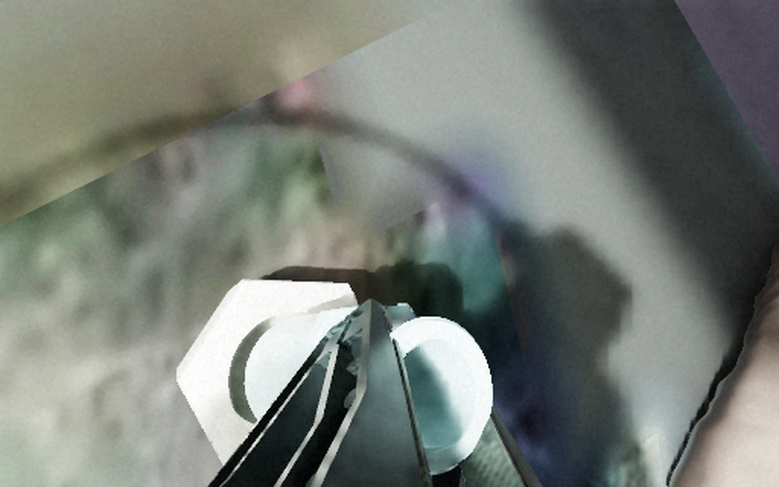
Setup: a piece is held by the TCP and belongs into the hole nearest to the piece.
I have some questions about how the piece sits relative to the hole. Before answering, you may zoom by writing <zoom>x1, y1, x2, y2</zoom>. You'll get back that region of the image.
<zoom>190, 187, 490, 487</zoom>
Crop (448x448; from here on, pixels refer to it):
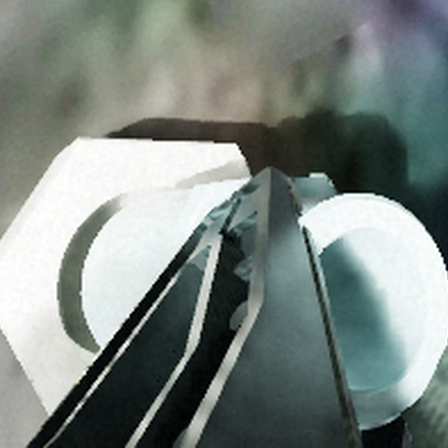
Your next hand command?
Tilt the piece's back end 8 degrees left, pivoting on its leading end. Then push it straight in.
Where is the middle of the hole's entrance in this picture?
(156, 282)
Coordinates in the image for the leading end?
(169, 281)
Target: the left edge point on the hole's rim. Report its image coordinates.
(56, 285)
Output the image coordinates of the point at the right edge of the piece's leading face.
(248, 278)
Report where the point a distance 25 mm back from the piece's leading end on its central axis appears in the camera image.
(229, 290)
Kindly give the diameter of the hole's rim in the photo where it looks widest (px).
202
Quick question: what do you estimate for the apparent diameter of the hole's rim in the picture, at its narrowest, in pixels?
187
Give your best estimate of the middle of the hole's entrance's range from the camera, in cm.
15.0 cm
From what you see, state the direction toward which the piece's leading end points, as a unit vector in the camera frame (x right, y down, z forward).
[-0.50, 0.17, 0.85]
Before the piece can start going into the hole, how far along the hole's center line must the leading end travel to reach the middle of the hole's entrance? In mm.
Hard to tell when looking along the axis: probably 0 to 14 mm. A side view would help.
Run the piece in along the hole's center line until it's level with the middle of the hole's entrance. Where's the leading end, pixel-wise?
(158, 278)
